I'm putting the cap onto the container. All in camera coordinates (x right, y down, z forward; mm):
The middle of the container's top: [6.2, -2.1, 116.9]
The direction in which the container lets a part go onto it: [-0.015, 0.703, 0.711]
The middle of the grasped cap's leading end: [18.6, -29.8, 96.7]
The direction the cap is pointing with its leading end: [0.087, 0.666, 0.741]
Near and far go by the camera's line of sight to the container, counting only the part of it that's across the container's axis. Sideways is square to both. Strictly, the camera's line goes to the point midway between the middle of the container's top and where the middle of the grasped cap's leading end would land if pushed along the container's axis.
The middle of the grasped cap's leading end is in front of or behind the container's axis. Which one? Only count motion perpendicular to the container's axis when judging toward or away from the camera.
Behind

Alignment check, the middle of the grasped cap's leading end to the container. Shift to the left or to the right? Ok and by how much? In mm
Left, 11 mm

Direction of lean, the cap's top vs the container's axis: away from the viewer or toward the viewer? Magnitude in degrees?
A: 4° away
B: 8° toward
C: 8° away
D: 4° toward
D

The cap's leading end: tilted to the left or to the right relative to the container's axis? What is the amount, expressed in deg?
Right, 5°
